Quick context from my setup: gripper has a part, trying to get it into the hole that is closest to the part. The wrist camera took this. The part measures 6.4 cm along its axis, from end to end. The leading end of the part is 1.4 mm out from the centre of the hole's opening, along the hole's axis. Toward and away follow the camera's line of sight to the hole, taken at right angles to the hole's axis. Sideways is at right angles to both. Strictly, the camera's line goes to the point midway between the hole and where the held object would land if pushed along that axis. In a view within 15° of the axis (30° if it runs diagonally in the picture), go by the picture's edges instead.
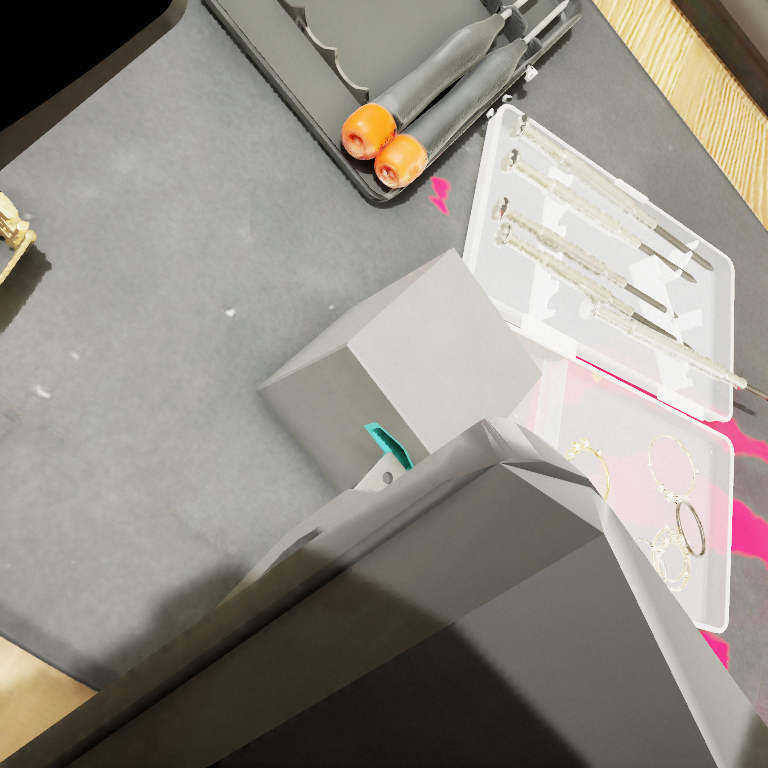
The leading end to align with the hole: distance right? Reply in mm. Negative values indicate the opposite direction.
-2.3
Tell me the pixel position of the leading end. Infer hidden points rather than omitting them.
(399, 462)
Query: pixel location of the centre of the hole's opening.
(394, 450)
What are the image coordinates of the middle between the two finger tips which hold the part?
(340, 535)
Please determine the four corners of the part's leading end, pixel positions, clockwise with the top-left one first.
(386, 449), (389, 448), (412, 476), (408, 477)
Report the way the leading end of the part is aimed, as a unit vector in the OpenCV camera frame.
[0.59, -0.60, 0.54]
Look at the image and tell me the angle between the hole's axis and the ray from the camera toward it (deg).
61
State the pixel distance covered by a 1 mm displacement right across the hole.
5.4
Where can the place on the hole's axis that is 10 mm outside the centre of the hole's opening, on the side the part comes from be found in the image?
(361, 486)
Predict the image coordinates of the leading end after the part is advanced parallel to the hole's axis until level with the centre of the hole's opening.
(403, 457)
